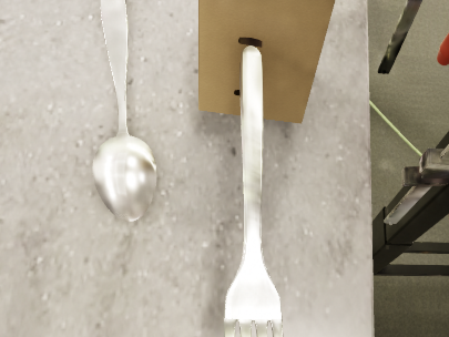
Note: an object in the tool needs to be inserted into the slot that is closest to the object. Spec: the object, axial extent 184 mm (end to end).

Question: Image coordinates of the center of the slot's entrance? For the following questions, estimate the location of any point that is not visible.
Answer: [251, 41]
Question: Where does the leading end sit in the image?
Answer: [251, 47]
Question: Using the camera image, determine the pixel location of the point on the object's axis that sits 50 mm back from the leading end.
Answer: [252, 119]
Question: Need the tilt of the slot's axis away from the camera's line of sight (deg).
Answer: 37°
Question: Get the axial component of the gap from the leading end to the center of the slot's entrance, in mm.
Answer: 6 mm
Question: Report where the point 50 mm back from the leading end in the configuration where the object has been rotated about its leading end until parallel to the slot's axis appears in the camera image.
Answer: [249, 119]
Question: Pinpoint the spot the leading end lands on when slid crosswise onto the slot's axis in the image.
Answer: [250, 50]
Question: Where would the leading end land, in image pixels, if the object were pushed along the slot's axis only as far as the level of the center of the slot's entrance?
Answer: [251, 39]
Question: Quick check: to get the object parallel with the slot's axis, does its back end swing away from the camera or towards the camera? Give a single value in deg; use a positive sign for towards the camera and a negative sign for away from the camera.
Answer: -1
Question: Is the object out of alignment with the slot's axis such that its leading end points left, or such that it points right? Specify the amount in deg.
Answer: Left, 1°
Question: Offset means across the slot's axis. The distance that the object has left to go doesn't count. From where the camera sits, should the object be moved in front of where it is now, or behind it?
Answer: behind
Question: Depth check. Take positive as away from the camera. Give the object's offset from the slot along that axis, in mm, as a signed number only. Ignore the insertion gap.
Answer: -2
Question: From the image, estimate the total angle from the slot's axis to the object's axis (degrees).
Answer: 1°
